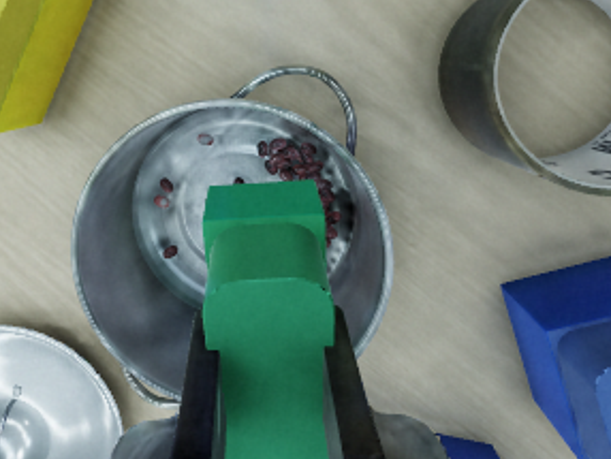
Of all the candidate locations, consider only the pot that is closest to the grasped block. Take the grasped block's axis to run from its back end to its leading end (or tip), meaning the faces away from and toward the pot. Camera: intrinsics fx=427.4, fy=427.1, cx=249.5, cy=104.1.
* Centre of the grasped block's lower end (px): [267, 272]
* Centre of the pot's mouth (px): [226, 260]
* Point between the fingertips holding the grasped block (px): [269, 334]
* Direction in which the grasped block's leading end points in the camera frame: [0.00, -0.31, 0.95]
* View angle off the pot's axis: 26°
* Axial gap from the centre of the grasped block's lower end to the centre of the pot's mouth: 23.4 mm
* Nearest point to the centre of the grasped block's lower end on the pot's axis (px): [217, 294]
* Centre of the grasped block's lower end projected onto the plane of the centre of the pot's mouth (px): [269, 242]
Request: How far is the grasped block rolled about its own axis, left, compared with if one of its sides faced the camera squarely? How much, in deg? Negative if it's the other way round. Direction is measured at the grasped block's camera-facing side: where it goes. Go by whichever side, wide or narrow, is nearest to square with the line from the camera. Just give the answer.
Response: 0
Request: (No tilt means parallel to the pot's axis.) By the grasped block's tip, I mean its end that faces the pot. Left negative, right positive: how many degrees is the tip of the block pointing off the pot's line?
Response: -7°
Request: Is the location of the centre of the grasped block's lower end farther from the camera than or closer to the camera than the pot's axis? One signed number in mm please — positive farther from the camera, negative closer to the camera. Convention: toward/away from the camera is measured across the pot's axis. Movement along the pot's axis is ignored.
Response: -10.5
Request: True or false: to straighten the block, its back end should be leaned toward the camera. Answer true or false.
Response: true
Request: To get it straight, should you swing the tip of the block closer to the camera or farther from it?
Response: farther
